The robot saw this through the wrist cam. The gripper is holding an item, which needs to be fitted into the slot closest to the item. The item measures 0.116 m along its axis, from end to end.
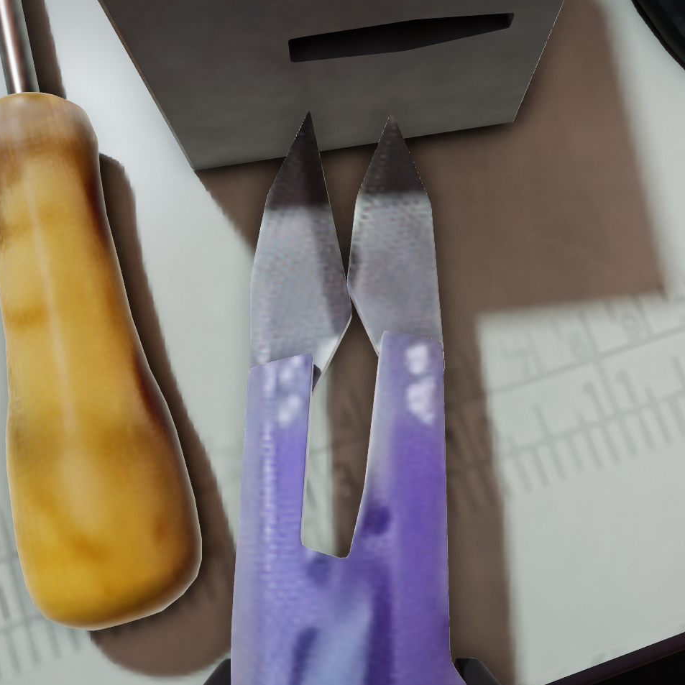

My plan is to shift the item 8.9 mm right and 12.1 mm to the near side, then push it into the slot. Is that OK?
No. Tilt the item's tail end 9° right and 10° to the far side, pivoting on its leading end. Then make that move, and push it straight in.
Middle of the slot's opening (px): [401, 37]
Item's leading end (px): [349, 112]
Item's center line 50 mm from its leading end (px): [342, 446]
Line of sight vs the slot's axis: 61°
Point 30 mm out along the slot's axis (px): [439, 251]
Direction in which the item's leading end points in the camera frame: [0.02, -0.95, 0.32]
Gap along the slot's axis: 3.6 mm
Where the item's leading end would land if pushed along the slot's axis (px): [346, 90]
